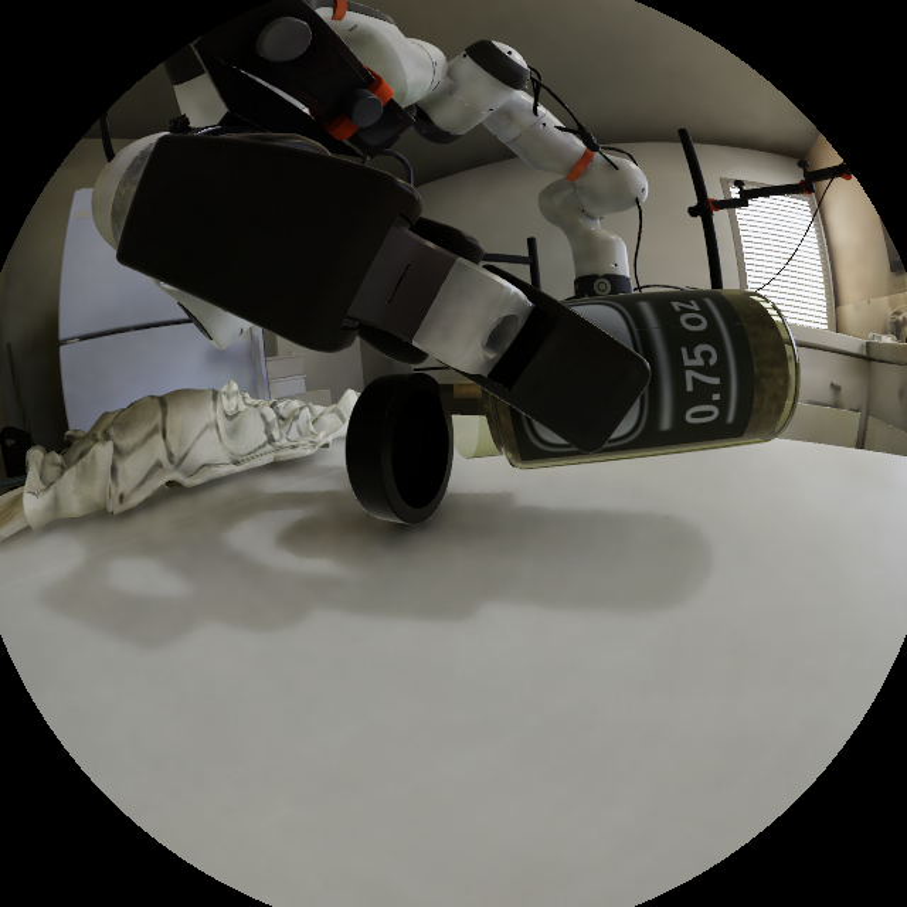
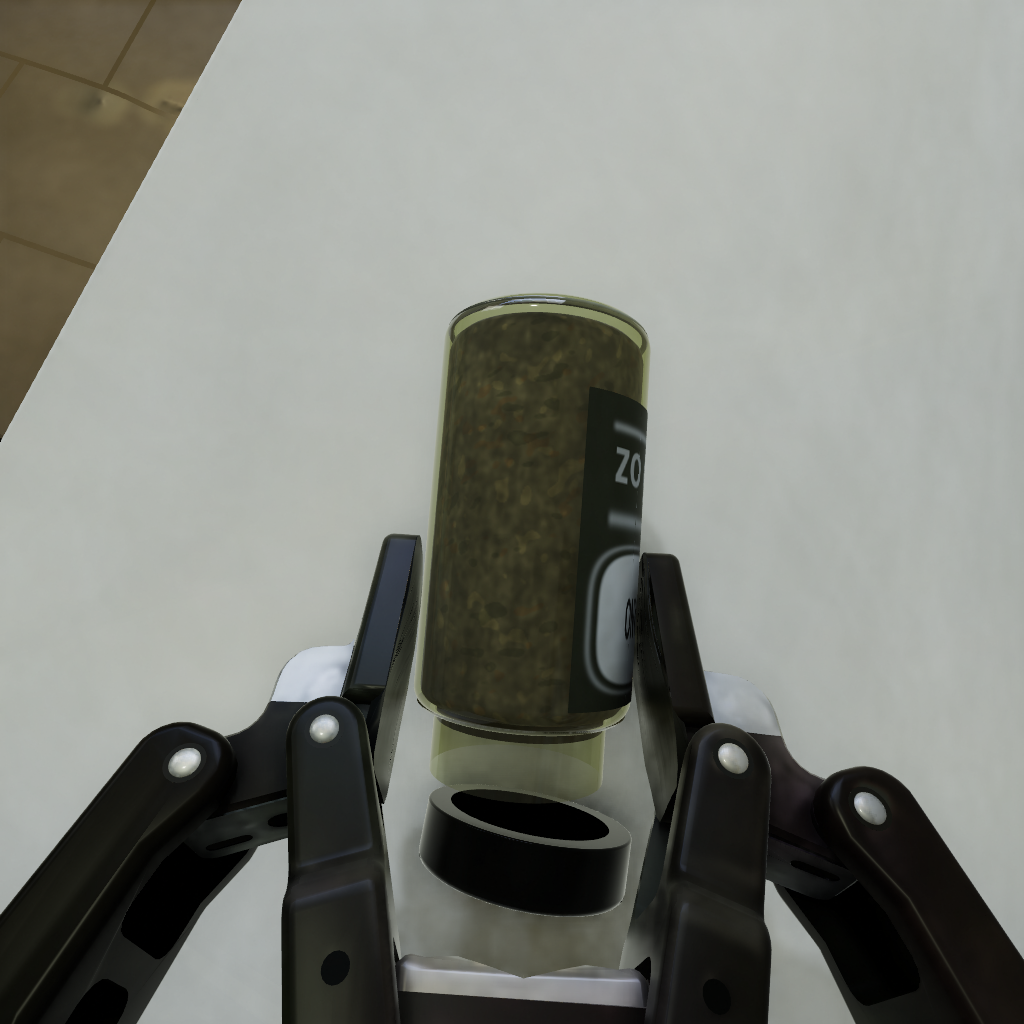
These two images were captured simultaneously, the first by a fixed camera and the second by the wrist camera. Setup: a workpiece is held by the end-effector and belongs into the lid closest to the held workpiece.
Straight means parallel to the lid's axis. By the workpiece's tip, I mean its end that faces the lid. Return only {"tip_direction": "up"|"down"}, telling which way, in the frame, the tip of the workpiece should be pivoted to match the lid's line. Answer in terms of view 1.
{"tip_direction": "up"}

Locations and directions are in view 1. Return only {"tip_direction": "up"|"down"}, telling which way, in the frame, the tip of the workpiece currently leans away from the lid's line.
{"tip_direction": "down"}

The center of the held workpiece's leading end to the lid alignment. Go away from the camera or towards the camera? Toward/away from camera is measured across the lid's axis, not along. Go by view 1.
Towards

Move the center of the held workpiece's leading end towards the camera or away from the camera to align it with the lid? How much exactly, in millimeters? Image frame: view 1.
Towards, 2.3 mm

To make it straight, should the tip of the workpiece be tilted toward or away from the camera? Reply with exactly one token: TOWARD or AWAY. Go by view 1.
AWAY
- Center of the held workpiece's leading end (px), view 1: (461, 398)
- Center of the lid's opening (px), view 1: (424, 448)
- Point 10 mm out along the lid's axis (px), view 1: (456, 450)
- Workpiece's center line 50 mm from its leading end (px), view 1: (639, 375)
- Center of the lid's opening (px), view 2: (529, 812)
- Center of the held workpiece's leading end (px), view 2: (515, 770)
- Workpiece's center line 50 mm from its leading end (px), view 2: (533, 522)
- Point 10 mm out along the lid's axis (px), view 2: (537, 764)
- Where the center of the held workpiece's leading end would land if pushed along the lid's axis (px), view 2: (506, 825)
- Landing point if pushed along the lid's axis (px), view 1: (429, 398)
